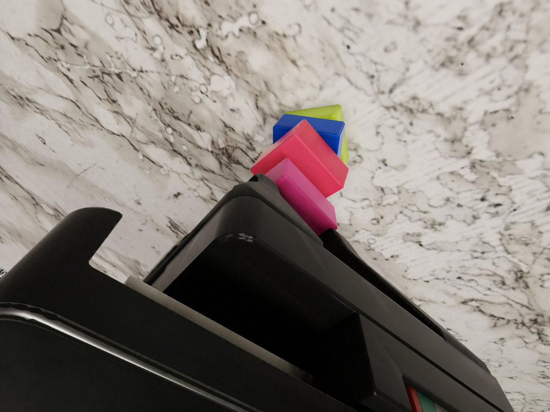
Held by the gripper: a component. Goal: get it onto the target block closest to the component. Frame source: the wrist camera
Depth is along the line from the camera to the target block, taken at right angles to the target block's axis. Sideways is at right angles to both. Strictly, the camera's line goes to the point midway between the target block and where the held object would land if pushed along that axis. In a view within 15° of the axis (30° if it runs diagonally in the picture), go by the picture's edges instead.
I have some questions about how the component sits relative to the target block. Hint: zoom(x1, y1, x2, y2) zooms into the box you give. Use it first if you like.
zoom(170, 60, 380, 270)
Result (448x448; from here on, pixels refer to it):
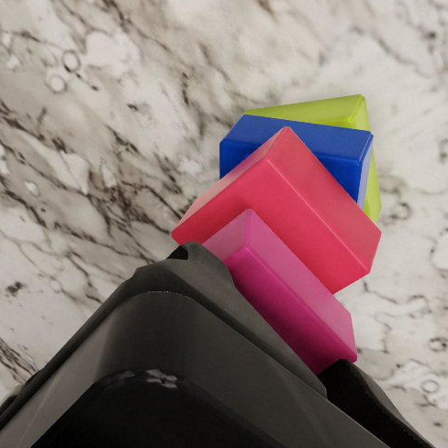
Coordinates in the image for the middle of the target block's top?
(266, 253)
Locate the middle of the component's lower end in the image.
(241, 306)
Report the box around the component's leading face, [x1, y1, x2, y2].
[131, 205, 352, 391]
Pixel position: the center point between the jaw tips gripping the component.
(236, 322)
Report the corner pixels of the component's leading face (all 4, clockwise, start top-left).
(131, 298), (249, 205), (352, 314), (234, 391)
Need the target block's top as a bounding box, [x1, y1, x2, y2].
[166, 154, 373, 336]
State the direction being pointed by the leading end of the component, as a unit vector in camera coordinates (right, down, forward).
[0.06, -0.55, 0.83]
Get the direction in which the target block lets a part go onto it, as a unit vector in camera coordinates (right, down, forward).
[0.32, -0.58, 0.75]
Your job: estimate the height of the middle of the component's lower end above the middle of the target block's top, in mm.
12.1
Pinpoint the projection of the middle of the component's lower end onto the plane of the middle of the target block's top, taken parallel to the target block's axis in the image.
(259, 272)
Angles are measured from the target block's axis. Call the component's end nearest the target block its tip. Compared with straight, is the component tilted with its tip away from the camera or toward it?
It's tilted with its tip away from the camera.
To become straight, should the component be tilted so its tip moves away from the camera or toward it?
It should be tilted so its tip moves toward the camera.
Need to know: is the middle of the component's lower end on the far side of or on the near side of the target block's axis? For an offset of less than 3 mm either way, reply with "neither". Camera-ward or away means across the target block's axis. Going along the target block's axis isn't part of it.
Far side
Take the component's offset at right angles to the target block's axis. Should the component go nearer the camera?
Yes
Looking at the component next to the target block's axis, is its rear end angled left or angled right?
Right
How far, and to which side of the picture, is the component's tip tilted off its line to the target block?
12.6° to the left
